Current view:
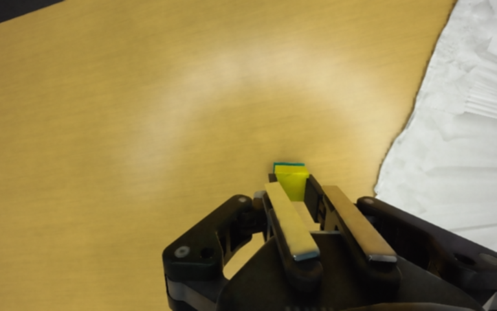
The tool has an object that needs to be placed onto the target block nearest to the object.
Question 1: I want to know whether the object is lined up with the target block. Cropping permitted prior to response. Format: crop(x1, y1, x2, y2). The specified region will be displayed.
crop(240, 120, 340, 220)
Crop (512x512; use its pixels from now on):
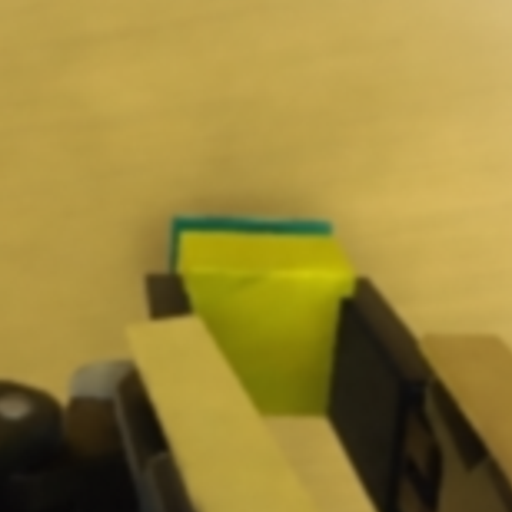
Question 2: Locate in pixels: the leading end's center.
[250, 302]
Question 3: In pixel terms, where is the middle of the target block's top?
[248, 293]
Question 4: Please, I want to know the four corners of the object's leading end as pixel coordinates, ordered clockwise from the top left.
[179, 229], [335, 234], [317, 370], [169, 365]
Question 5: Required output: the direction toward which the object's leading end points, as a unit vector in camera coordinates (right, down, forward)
[0.04, -0.36, 0.93]
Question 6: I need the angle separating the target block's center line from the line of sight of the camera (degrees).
5°
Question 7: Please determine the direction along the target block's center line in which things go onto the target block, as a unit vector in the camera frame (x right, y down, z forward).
[0.18, 0.03, 0.98]
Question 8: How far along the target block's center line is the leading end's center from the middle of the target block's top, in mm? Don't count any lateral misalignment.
Hard to tell when looking along the axis: probably 6 to 26 mm. A side view would help.
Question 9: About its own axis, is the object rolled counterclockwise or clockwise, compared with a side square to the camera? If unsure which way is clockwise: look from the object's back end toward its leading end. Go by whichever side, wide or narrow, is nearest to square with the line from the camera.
Clockwise
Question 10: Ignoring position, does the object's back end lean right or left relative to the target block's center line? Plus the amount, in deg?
Right, 7°
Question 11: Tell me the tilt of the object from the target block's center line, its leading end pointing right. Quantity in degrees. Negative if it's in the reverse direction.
-7
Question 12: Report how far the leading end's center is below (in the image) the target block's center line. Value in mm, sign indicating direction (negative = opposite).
0.3
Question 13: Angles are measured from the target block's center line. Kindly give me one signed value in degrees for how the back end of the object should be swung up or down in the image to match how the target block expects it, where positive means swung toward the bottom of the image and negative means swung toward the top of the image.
-23°
